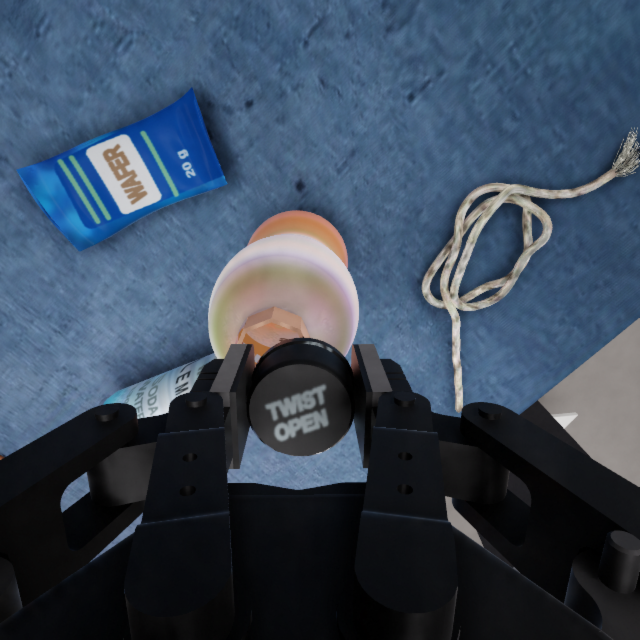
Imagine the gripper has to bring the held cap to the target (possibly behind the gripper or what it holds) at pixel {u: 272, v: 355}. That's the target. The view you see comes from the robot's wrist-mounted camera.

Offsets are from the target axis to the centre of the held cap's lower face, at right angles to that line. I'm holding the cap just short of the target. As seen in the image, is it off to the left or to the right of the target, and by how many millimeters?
To the right, 11.3 mm
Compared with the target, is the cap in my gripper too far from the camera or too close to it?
It's too far from the camera.
